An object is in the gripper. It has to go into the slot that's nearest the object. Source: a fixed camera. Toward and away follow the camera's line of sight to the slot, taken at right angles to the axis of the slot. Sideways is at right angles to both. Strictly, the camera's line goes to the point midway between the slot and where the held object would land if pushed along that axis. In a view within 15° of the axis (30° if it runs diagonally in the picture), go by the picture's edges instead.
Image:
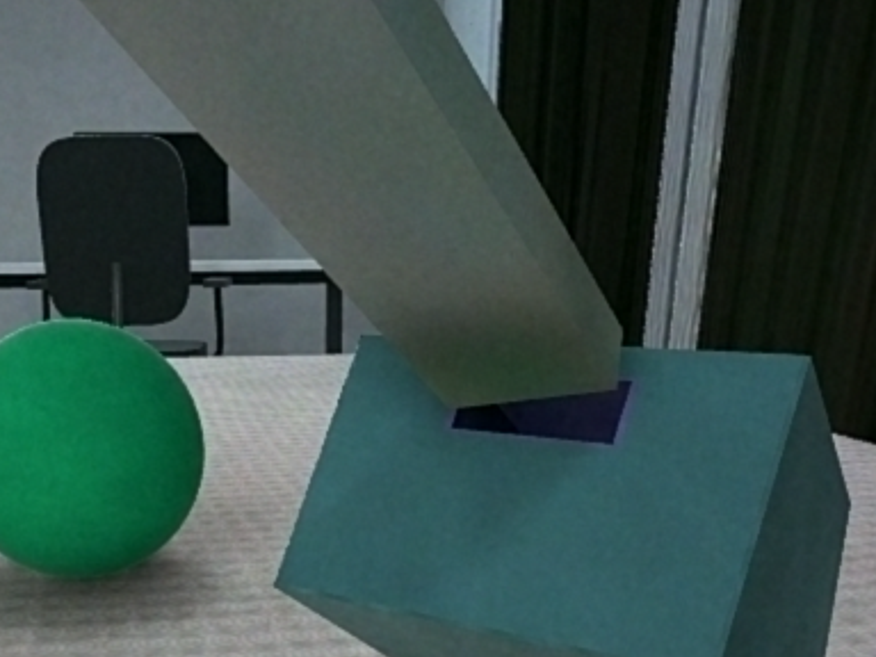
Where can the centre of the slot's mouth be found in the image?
(537, 405)

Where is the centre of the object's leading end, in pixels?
(532, 371)

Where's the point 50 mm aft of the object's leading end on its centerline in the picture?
(337, 103)

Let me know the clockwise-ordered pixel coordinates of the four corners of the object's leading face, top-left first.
(456, 354), (623, 330), (617, 390), (449, 408)

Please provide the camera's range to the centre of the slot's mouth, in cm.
14.8 cm

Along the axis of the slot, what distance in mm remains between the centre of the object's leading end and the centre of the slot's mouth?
4.5 mm

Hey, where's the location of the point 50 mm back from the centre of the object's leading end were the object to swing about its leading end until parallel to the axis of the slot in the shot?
(342, 98)

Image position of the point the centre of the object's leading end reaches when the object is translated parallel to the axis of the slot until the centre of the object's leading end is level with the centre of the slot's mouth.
(544, 388)

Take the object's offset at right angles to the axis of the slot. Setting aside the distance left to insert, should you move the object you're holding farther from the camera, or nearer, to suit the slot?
Nearer

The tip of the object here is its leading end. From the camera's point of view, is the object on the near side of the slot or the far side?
The far side.

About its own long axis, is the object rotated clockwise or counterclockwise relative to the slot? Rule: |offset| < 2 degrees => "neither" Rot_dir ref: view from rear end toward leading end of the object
counterclockwise

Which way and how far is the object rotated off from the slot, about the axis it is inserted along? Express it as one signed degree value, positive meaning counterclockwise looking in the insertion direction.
+11°
